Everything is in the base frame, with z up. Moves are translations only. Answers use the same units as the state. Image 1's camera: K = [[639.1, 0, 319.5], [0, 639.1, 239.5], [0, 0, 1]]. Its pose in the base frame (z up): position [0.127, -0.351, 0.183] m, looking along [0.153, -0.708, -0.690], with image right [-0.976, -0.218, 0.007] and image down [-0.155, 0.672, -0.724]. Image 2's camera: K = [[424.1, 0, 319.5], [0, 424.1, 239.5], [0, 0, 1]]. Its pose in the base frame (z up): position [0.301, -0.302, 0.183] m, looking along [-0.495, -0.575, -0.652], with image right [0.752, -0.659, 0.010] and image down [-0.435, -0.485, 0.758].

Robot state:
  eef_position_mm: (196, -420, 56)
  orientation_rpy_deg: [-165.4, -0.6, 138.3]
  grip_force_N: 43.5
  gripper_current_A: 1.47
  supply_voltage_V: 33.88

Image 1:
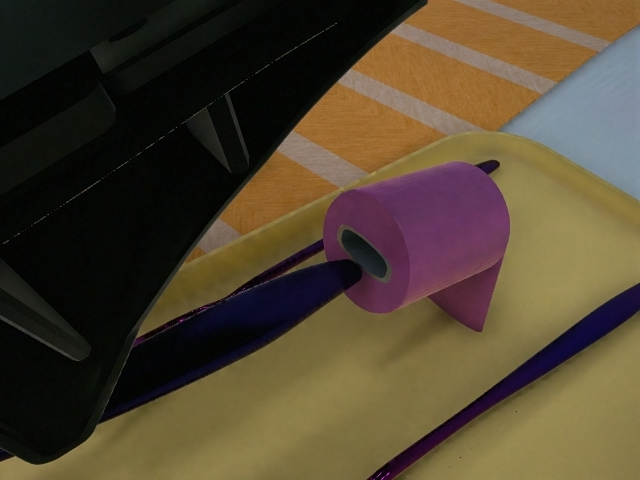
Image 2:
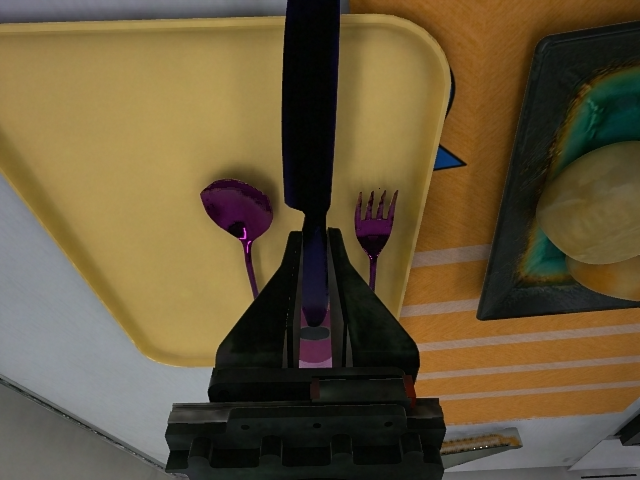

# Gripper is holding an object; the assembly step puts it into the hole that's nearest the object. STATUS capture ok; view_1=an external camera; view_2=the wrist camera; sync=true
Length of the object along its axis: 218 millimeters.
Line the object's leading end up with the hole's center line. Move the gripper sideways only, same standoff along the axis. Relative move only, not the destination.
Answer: (-1, -1, 5)

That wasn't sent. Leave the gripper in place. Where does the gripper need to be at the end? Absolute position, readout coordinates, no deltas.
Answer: (196, -420, 56)
